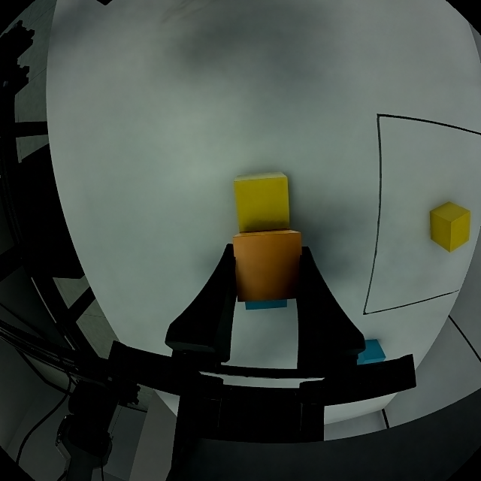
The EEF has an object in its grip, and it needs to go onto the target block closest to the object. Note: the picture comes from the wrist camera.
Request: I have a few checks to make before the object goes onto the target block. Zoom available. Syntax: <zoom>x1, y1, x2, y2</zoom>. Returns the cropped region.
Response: <zoom>190, 190, 330, 330</zoom>
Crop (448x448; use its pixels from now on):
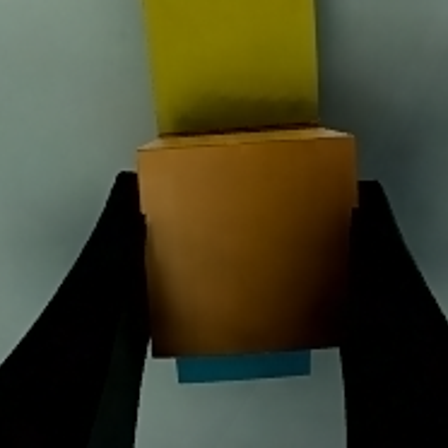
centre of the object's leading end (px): (244, 216)
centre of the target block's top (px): (243, 202)
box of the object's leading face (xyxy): [155, 128, 329, 301]
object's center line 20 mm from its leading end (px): (248, 232)
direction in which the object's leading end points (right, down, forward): [0.08, -0.08, 0.99]
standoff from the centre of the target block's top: 13 mm
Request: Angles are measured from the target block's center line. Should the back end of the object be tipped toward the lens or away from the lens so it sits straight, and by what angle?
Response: Away from the lens, 19°
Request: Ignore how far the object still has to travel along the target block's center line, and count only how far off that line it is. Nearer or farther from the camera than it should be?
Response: nearer
